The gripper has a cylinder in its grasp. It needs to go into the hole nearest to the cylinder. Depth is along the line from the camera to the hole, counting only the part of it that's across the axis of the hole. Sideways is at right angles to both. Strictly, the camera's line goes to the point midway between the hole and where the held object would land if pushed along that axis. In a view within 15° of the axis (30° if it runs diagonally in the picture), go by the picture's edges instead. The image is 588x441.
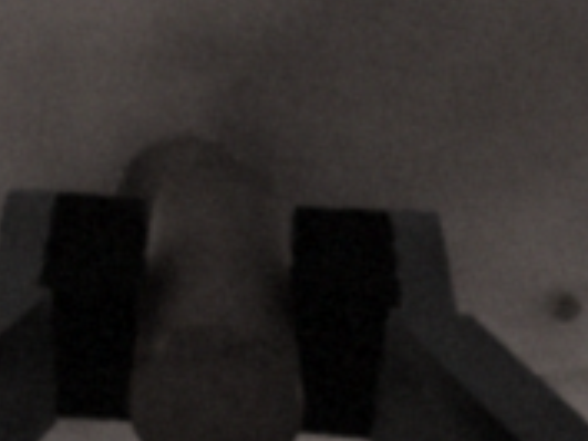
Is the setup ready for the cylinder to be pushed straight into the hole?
Not yet. Swing the cylinder's back end 11° to the right, pivoting on its leading end. Shift the cylinder 2.5 mm to the left and 2.0 mm toward the viewer. Then push it straight in.
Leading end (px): [217, 216]
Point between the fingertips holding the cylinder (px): [218, 239]
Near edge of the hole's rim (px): [152, 142]
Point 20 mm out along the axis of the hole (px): [210, 246]
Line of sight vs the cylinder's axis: 20°
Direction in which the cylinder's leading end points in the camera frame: [0.12, -0.25, 0.96]
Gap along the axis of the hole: 5.5 mm
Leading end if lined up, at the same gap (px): [191, 212]
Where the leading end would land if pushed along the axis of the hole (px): [210, 204]
